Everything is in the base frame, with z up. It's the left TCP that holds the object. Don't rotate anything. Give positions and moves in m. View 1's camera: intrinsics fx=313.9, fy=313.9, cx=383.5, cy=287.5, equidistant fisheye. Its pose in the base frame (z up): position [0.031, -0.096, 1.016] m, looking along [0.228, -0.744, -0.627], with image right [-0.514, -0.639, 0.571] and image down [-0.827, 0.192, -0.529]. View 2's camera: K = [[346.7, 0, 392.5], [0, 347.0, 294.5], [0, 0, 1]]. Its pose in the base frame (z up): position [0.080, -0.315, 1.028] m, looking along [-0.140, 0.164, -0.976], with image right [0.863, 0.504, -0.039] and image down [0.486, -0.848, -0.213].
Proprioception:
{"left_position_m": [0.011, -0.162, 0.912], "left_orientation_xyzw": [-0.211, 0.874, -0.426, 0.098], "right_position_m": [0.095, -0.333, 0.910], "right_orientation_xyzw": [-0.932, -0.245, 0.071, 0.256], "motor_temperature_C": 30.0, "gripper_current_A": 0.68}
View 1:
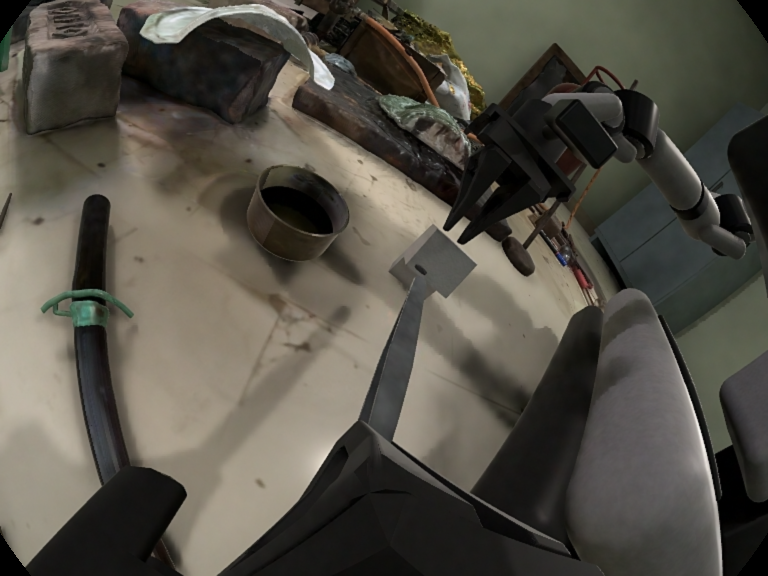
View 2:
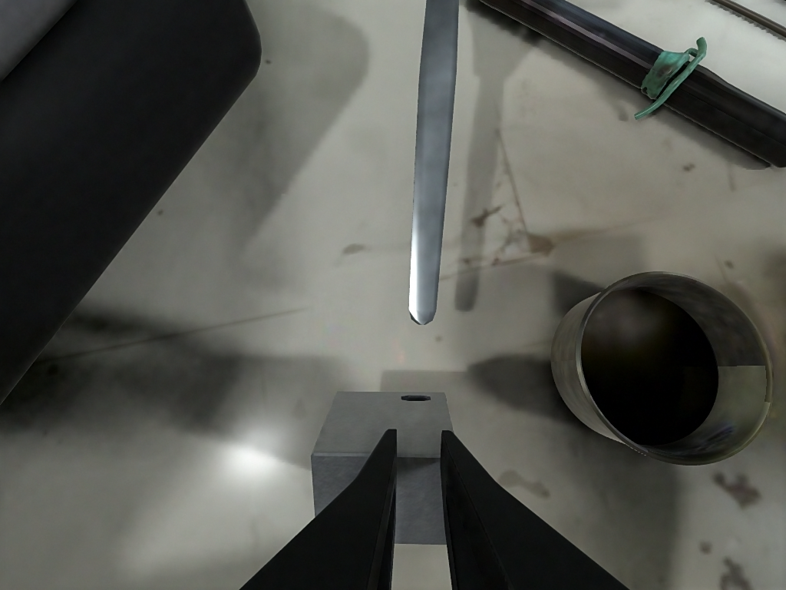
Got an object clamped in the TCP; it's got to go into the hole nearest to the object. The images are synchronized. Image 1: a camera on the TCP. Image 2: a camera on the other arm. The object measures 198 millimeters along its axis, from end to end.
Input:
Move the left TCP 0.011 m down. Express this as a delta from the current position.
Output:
[0.000, 0.000, -0.011]
